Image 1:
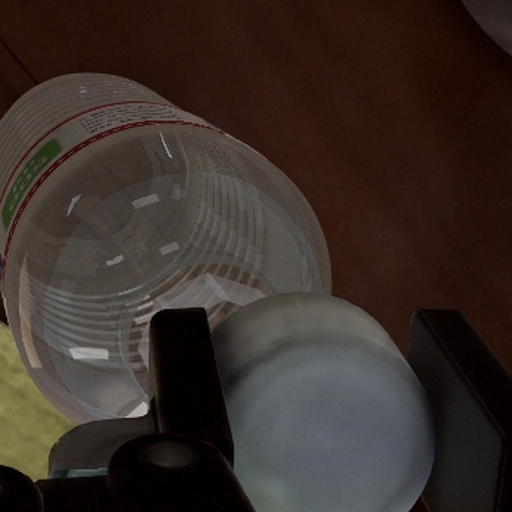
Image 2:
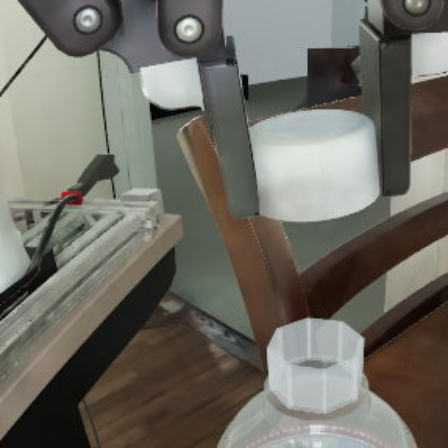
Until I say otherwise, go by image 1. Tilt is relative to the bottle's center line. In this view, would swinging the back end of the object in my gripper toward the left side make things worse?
Yes

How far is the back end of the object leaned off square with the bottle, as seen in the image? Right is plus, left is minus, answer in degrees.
-6°

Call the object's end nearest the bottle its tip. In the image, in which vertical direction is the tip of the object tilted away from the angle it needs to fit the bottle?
Up

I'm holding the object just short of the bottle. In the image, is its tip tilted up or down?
Up

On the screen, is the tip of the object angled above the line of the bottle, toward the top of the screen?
Yes

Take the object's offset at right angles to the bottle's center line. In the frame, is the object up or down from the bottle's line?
It's up from the line in the frame.

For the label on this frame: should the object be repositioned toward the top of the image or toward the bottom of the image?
Bottom

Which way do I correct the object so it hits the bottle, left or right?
left

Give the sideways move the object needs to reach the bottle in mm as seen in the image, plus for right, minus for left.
-0.8 mm
